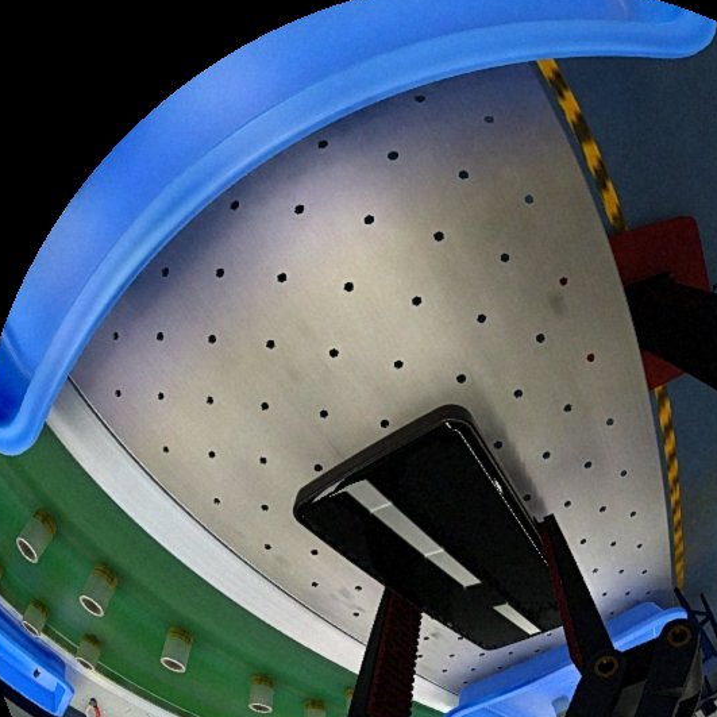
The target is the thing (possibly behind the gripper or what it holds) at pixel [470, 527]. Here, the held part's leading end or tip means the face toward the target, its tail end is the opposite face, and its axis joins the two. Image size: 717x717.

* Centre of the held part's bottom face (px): (476, 565)
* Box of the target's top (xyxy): [84, 104, 671, 685]
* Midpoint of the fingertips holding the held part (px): (474, 561)
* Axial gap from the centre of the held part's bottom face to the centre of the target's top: 40.5 mm
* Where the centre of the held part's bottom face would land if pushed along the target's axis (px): (460, 512)
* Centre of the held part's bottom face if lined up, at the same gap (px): (487, 580)
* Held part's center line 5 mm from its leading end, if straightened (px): (479, 573)
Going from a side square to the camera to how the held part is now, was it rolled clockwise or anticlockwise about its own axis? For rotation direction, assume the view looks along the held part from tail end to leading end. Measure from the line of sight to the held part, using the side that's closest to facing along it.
Anticlockwise
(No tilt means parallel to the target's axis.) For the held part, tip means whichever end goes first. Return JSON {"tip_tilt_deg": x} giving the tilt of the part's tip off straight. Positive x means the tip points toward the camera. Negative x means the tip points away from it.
{"tip_tilt_deg": 7}
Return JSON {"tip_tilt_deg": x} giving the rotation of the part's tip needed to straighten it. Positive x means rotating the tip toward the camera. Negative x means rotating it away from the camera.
{"tip_tilt_deg": -7}
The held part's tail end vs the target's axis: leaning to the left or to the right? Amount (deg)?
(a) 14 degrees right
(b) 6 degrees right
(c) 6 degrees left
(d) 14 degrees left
c
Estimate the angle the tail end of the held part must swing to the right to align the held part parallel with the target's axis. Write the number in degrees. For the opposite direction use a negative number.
6
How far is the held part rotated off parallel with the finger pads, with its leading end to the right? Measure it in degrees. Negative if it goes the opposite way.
0
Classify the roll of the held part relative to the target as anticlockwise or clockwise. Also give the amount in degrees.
Anticlockwise, 1 degree
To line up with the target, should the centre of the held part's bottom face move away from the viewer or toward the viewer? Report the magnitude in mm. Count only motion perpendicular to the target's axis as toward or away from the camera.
Away, 13.3 mm
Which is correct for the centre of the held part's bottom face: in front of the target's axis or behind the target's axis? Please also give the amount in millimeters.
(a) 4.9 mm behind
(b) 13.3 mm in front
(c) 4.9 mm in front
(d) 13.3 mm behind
b
